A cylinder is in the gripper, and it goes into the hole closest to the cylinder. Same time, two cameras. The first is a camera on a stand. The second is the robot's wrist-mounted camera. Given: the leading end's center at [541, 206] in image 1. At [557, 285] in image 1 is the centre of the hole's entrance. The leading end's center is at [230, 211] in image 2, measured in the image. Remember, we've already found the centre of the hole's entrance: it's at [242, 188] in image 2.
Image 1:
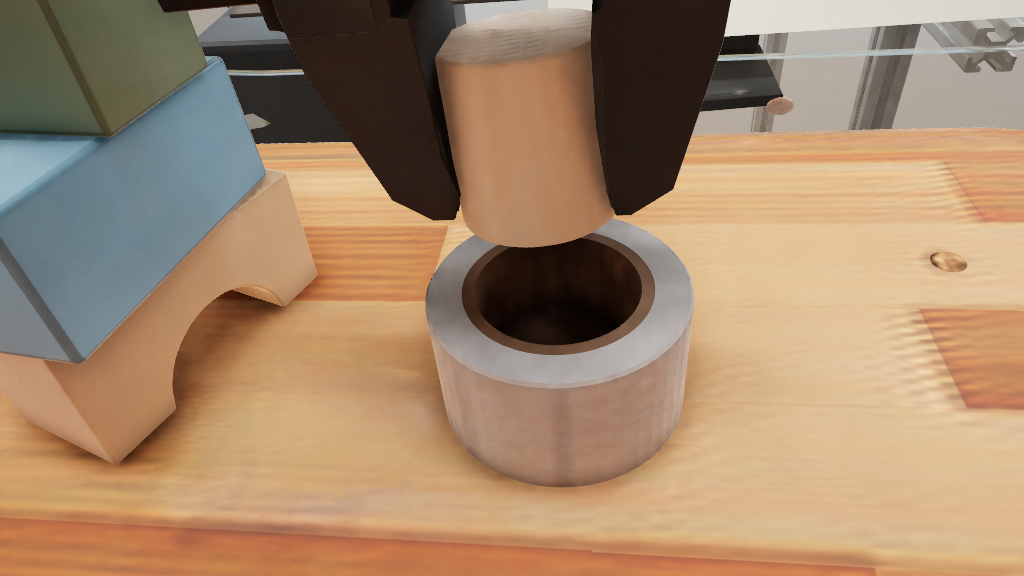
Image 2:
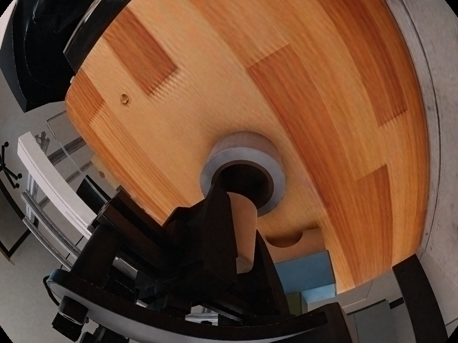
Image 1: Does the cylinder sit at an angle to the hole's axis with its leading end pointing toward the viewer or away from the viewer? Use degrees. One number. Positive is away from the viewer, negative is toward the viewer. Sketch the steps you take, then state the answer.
Leading end at [541, 206]
30 mm back along its center line: [518, 36]
If it were straight, that would be at [531, 41]
The difference has a component of 6.8 px away from the viewer
At about 2.45 px/mm, that's 6.8 / 2.45 = 2.8 mm
Its rear end leans asin(2.8 / 30) = 5° that way, so its leading end points toward the viewer
Answer: -5
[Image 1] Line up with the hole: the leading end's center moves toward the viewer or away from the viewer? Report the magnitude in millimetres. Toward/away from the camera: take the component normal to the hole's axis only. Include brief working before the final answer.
Image 1: leading end at [541, 206], hole at [557, 285]
Image 2: leading end at [230, 211], hole at [242, 188]
Let g be the gap along the axis, d the offset away from image 1's camera, and s the offset to the right in image 1
s ≈ -2.0 mm
In image 1 it looks 14.3 mm out along the axis: 0.77 g + 0.64 d + 0.01 s = 14.3
In image 2 it looks -4.5 mm across the axis (right is positive): -0.7 d - 0.71 s = -4.5
Solving: g = 11.6 mm, d = 8.5 mm
Answer: 8.5 mm toward
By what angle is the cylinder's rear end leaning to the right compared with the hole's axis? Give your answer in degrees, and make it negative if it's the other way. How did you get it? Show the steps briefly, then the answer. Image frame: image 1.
Leading end at [541, 206]
30 mm back along its center line: [518, 36]
If it were straight, that would be at [531, 41]
The difference has a component of 12.9 px to the left
At about 6.53 px/mm, that's 12.9 / 6.53 = 2.0 mm
Its rear end leans asin(2.0 / 30) = 4° that way, so its leading end points to the right
Answer: -4
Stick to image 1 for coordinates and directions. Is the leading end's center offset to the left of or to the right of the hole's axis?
Left
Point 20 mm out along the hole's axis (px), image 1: [552, 191]
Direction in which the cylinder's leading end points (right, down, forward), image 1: [0.14, 0.81, 0.56]
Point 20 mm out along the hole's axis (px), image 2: [238, 213]
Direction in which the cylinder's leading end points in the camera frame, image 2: [0.16, -0.59, 0.79]
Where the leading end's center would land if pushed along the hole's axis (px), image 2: [232, 197]
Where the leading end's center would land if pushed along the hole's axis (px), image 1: [544, 258]
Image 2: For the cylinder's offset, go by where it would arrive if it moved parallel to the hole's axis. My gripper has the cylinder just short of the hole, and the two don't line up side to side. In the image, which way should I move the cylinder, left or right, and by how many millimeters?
Right, 4.3 mm
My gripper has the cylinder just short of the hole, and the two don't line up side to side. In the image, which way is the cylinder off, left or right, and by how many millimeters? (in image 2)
Left, 4.3 mm
